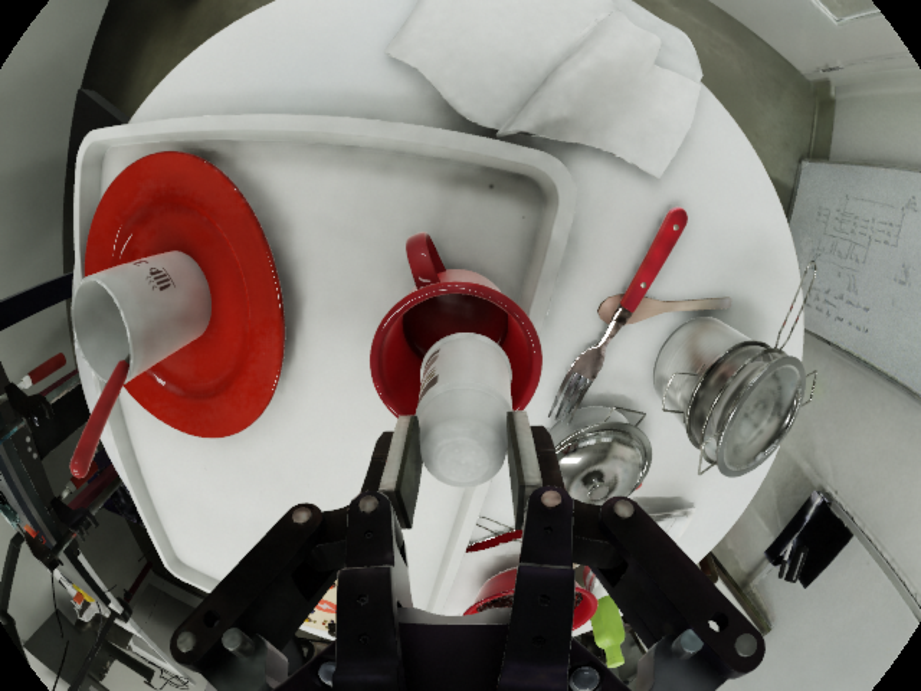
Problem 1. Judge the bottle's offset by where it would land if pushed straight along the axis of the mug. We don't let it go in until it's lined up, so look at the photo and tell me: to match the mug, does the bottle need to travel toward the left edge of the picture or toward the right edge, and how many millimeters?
Toward the left edge, 5 mm

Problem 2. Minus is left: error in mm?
5 mm

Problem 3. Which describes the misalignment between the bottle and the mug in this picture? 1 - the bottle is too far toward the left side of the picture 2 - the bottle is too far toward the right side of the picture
2

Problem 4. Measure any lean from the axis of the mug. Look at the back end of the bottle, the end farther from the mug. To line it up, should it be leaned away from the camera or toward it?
Away
